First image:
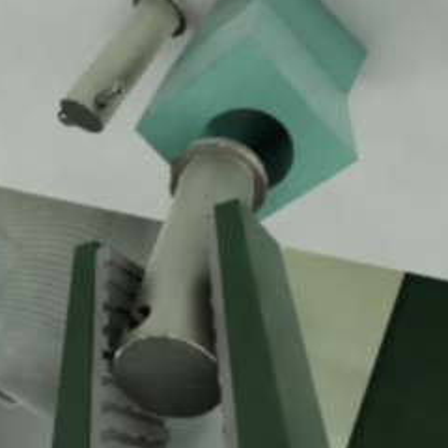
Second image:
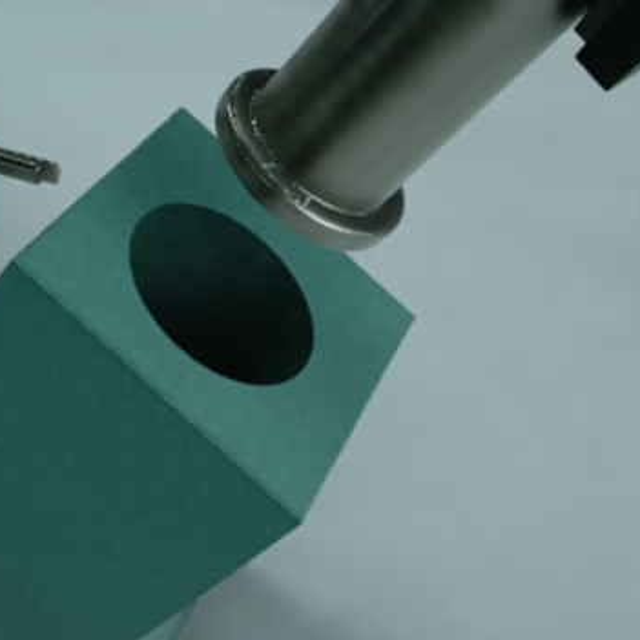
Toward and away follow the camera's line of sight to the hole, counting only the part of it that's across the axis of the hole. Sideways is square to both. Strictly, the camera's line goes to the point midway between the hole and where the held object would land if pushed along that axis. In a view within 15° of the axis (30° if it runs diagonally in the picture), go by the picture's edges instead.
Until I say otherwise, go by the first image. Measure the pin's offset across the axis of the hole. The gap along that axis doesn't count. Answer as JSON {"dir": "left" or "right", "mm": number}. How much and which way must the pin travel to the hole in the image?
{"dir": "right", "mm": 5.7}
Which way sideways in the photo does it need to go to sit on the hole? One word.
right
